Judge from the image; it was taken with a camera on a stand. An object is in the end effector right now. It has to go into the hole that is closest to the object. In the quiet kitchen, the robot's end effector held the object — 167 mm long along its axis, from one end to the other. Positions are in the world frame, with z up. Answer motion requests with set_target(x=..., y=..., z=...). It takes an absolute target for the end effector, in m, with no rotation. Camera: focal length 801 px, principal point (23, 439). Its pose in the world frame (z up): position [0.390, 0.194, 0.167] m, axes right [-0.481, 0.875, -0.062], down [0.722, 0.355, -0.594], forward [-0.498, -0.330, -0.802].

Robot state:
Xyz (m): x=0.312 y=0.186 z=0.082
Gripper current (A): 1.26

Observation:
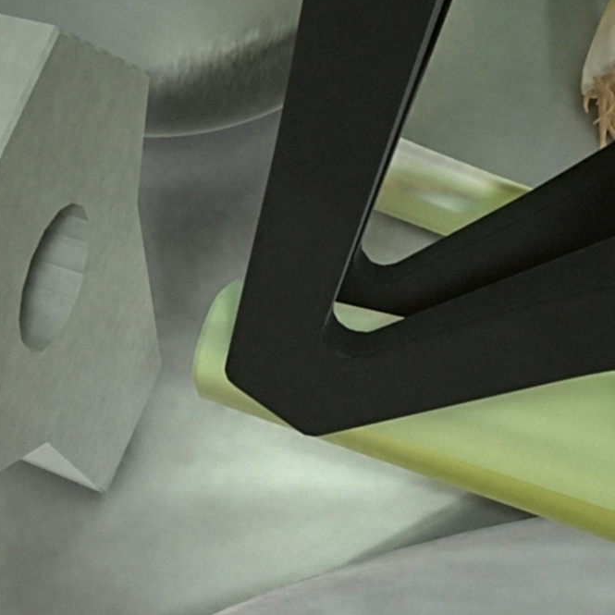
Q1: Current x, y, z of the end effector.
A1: x=0.312 y=0.186 z=0.082

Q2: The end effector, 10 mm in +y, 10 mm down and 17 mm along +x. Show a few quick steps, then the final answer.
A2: Now at x=0.312 y=0.186 z=0.082
Move by x=0.017 y=0.010 z=-0.010
x: 0.312 + 0.017 = 0.329
y: 0.186 + 0.010 = 0.196
z: 0.082 - 0.010 = 0.072
Answer: set_target(x=0.329, y=0.196, z=0.072)

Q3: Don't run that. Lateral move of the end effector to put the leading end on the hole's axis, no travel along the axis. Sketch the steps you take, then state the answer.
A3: Now at x=0.312 y=0.186 z=0.082
Move by x=0.001 y=0.000 z=0.002
x: 0.312 + 0.001 = 0.313
y: 0.186 + 0.000 = 0.186
z: 0.082 + 0.002 = 0.084
Answer: set_target(x=0.313, y=0.186, z=0.084)
